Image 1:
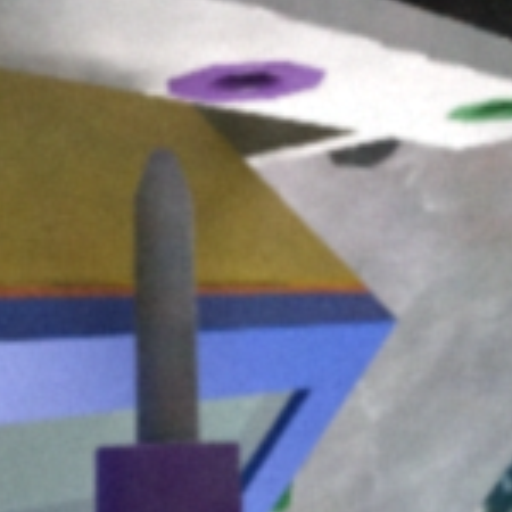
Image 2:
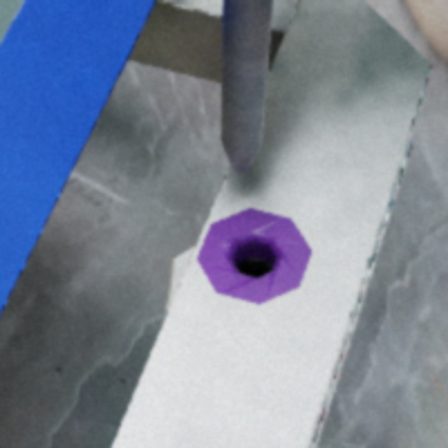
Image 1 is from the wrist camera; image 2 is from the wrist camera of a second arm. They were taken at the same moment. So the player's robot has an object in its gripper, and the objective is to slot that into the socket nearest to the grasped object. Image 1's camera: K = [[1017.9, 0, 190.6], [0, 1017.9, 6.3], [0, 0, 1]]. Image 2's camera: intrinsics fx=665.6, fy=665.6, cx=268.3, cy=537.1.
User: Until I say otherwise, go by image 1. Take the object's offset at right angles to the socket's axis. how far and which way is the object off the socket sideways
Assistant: 9.4 mm left

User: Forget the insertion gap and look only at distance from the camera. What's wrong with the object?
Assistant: Too close to the camera.

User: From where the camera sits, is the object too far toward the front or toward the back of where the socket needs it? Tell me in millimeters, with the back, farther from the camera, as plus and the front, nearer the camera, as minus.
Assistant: -2.8 mm

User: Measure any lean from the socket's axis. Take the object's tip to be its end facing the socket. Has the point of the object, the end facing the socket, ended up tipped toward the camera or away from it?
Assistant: Away from it

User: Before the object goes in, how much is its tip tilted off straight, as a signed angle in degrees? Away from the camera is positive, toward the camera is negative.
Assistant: +6°
